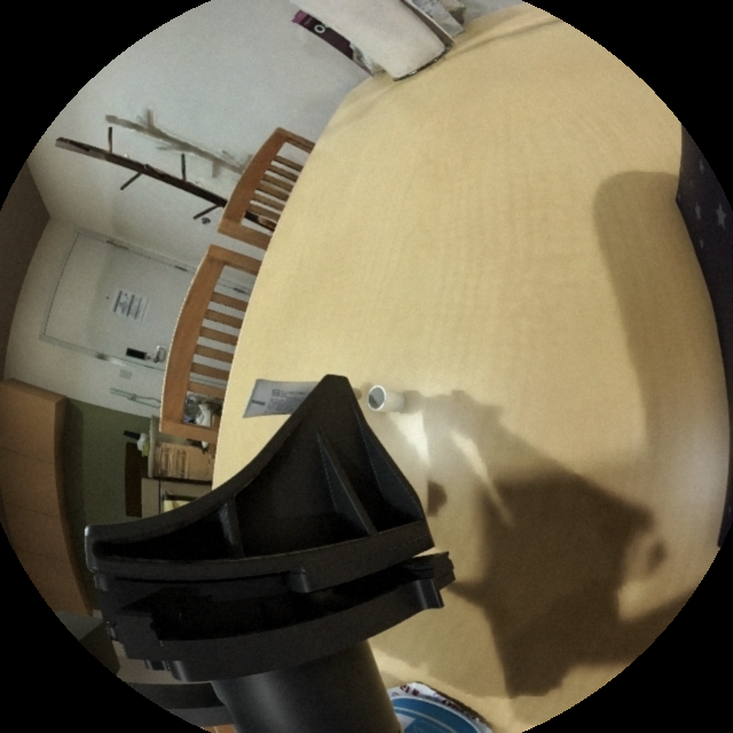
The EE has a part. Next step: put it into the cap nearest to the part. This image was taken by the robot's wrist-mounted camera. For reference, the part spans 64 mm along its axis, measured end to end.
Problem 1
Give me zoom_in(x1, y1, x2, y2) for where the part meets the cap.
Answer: zoom_in(320, 340, 440, 460)
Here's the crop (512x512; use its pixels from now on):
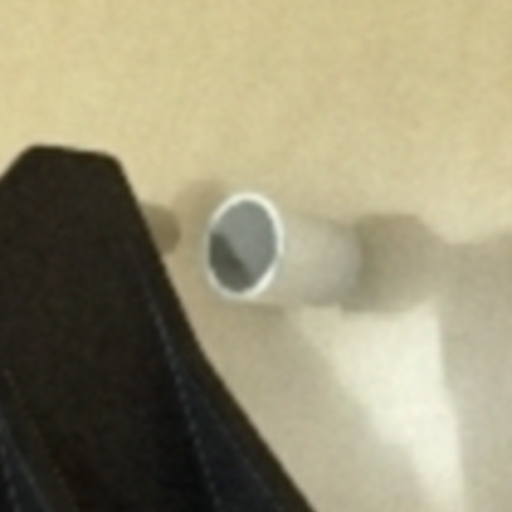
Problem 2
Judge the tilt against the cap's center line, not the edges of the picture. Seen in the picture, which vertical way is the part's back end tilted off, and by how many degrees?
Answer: Down, 12°
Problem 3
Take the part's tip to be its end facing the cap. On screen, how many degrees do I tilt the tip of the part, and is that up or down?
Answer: 12°, down
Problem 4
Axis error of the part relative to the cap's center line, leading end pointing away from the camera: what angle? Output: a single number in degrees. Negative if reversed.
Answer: +3
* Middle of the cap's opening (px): (241, 245)
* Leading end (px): (164, 230)
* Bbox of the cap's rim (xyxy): [208, 200, 276, 291]
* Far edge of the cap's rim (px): (209, 238)
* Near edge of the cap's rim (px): (275, 253)
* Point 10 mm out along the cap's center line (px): (191, 234)
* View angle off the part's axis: 46 degrees
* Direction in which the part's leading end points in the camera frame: [0.69, 0.02, 0.72]
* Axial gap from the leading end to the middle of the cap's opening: 14.4 mm
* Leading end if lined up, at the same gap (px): (167, 228)
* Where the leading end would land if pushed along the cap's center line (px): (239, 247)
